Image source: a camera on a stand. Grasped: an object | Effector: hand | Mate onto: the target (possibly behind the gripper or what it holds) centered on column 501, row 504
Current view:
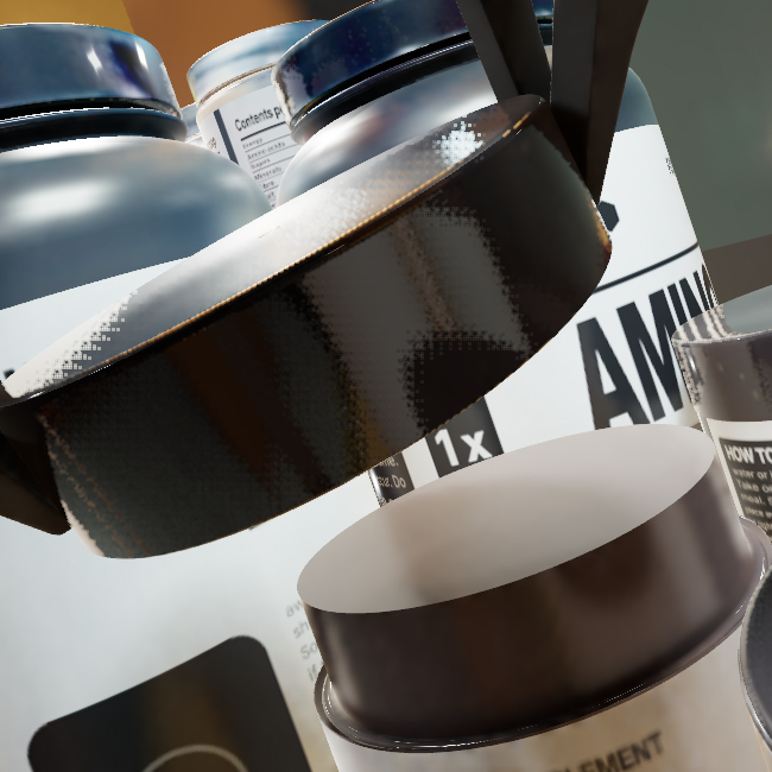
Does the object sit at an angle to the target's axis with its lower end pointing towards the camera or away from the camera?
away
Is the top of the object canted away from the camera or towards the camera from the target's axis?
towards
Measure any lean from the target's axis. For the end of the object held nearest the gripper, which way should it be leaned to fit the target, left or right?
right
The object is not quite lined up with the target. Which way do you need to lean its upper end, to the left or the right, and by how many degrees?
To the right, 10°
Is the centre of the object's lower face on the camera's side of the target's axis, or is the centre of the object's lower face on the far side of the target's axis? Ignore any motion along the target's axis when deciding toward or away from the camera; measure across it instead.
camera's side
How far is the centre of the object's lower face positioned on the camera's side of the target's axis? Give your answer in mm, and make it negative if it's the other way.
26.9
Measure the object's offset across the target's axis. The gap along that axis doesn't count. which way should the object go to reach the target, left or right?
right
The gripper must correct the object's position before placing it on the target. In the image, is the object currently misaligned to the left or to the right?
To the left
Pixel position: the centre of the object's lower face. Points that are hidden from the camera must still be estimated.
(347, 365)
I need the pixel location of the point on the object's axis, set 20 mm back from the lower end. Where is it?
(284, 257)
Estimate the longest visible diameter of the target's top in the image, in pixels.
440 px
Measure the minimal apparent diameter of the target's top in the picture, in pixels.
124 px
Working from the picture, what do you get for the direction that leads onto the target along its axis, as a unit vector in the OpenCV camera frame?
[0.33, 0.94, 0.06]
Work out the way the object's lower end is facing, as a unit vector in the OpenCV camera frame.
[0.46, 0.85, 0.26]
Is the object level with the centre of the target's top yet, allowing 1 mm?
no
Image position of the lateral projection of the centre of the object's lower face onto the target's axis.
(437, 322)
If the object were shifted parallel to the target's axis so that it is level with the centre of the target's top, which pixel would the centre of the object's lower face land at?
(425, 580)
